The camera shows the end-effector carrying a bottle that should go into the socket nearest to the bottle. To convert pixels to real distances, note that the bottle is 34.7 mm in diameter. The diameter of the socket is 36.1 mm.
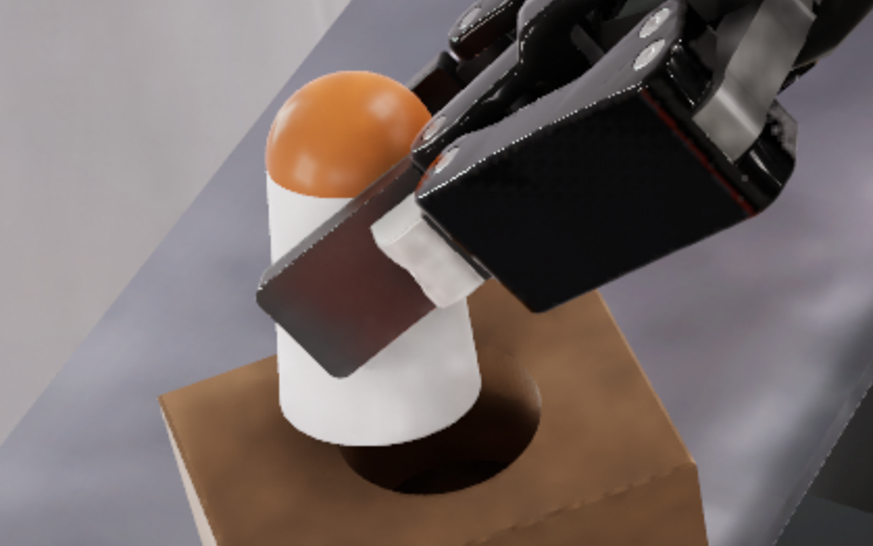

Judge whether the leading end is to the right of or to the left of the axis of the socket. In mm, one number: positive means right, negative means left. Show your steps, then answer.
Leading end at (380, 394), socket at (437, 416)
Gap along the axis ≈ 4.9 mm
Pushed straight in, it lands at (385, 413)
Its miss has a component of 50.4 px left
Scale that way ≈ 5.77 px/mm
Offset = 50.4 / 5.77 = 8.7 mm
=> -8.7
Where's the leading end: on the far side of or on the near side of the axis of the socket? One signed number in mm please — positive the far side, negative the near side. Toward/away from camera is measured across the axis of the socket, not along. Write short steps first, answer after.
Leading end at (380, 394), socket at (437, 416)
Gap along the axis ≈ 4.9 mm
Pushed straight in, it lands at (385, 413)
Its miss has a component of 14.5 px to the far side
Scale that way ≈ 4.14 px/mm
Offset = 14.5 / 4.14 = 3.5 mm
=> 3.5
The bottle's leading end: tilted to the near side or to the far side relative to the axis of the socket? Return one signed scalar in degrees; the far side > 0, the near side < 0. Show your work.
Leading end at (380, 394)
50 mm back along its center line: (351, 135)
If it were straight, that would be at (330, 183)
The difference has a component of 50.6 px to the far side
At about 4.05 px/mm, that's 50.6 / 4.05 = 12.5 mm
Its back end leans asin(12.5 / 50) = 14° that way, so its leading end points to the near side
=> -14
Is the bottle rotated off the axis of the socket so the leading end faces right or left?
Left
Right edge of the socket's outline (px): (539, 393)
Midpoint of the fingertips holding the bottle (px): (315, 278)
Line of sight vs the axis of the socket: 44°
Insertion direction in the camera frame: [0.16, 0.69, 0.71]
